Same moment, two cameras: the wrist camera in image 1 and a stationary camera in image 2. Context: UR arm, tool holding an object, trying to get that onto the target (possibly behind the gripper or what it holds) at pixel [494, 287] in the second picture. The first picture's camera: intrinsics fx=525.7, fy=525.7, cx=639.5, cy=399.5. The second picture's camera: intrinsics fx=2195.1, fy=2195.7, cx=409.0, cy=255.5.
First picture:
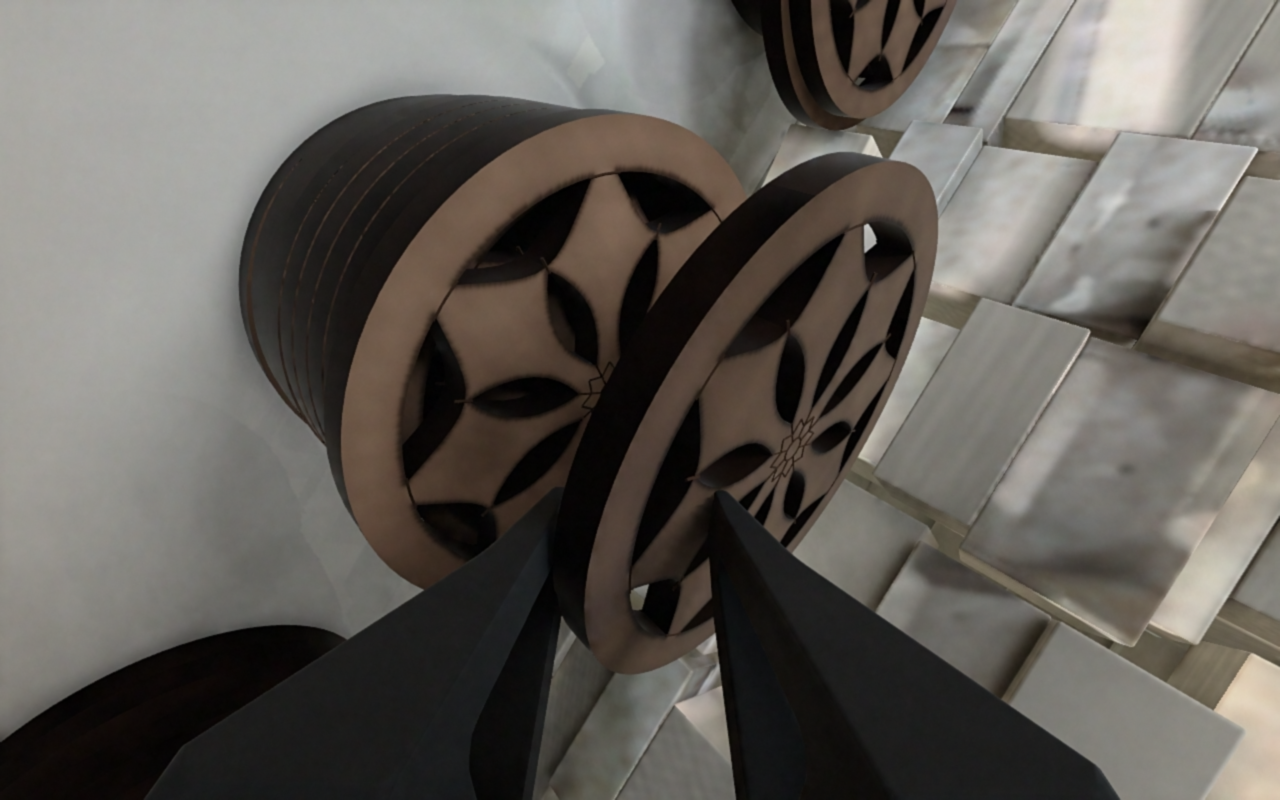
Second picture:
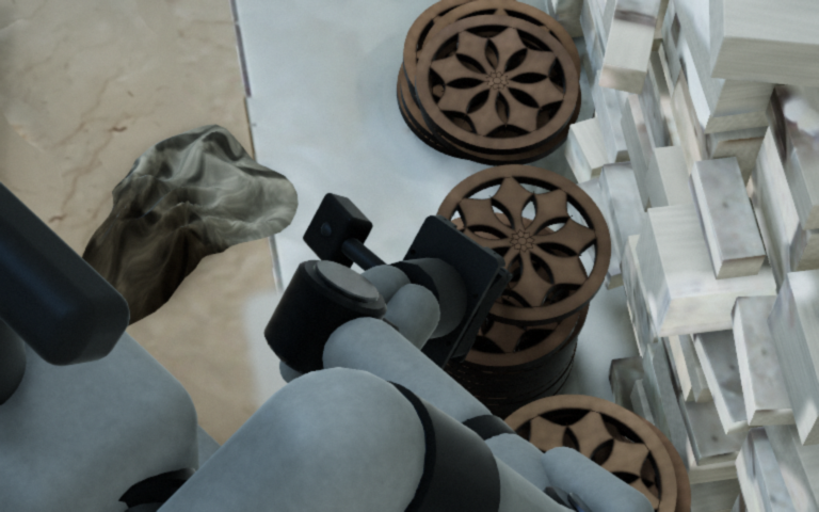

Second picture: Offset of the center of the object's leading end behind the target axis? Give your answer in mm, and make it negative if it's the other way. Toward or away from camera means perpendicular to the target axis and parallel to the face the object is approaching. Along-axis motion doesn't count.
18.4
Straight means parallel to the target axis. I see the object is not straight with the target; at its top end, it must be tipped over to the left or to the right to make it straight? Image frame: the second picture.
It must be tipped to the left.
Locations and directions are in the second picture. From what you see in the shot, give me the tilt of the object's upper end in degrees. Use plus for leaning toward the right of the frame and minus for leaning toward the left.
2°
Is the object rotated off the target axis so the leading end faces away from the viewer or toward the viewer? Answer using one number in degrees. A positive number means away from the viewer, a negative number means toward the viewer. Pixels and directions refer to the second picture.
0
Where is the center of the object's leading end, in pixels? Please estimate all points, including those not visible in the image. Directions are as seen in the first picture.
(761, 430)
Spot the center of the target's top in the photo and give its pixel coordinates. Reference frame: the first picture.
(609, 392)
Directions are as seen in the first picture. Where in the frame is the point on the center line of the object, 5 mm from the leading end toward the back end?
(777, 439)
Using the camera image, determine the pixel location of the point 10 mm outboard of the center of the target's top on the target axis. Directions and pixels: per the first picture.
(634, 408)
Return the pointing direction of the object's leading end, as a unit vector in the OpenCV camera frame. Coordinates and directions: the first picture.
[-0.69, -0.45, 0.56]
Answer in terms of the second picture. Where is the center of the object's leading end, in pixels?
(520, 247)
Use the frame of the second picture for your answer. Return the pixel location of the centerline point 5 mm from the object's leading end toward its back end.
(521, 244)
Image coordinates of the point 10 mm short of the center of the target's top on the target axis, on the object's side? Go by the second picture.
(496, 281)
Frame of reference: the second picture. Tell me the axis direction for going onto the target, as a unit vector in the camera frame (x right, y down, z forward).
[-0.07, 0.51, 0.86]
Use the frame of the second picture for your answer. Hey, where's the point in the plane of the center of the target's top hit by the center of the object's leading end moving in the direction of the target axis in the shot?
(515, 270)
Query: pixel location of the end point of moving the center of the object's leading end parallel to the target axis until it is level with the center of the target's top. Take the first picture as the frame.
(665, 375)
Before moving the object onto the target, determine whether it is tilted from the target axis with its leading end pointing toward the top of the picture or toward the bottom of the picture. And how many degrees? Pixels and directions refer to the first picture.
up, 1 degree
